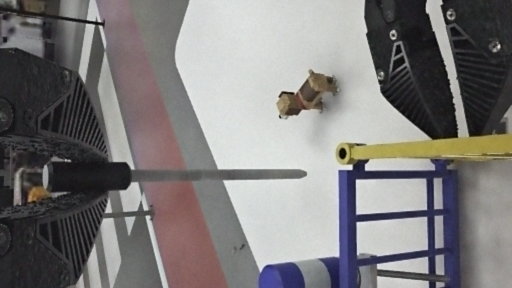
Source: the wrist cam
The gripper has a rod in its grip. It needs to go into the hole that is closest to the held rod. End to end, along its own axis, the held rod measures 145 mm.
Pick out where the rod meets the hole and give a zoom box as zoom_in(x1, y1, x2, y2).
zoom_in(250, 120, 360, 230)
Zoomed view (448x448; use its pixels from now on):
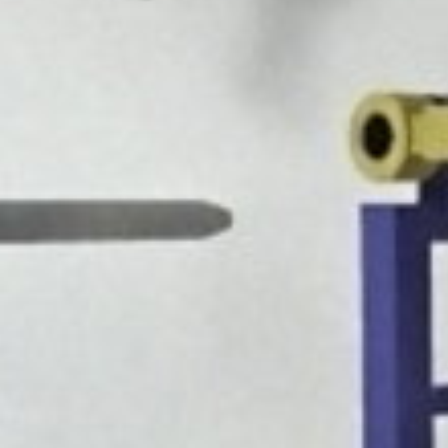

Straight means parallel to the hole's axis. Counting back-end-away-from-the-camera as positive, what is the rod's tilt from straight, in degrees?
-6 degrees

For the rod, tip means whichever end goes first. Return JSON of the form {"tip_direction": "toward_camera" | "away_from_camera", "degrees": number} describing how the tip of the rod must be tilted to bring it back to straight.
{"tip_direction": "toward_camera", "degrees": 6}

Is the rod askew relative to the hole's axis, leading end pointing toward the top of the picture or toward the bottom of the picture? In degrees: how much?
0°

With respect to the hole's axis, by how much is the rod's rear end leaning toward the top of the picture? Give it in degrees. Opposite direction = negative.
0

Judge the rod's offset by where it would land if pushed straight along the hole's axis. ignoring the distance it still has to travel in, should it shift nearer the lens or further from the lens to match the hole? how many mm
nearer the lens, 2.2 mm

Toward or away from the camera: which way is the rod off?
Away from the camera
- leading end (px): [225, 219]
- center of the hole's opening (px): [376, 136]
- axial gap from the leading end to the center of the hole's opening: 27.2 mm
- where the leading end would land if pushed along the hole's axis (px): [367, 218]
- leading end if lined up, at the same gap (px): [234, 133]
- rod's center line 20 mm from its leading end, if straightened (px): [111, 220]
